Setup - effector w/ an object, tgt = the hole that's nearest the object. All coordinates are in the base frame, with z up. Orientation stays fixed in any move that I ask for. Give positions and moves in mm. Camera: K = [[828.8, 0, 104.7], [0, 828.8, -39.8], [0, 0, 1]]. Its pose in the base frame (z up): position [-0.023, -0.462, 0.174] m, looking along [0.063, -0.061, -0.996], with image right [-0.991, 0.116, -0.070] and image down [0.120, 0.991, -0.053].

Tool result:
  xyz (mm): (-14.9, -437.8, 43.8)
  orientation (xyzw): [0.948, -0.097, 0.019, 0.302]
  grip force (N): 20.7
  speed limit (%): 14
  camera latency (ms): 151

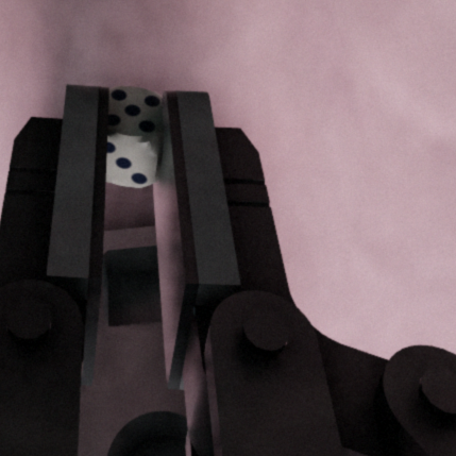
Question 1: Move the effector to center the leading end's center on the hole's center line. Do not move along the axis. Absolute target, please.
(-14.8, -438.8, 42.3)
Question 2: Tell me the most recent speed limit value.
14%
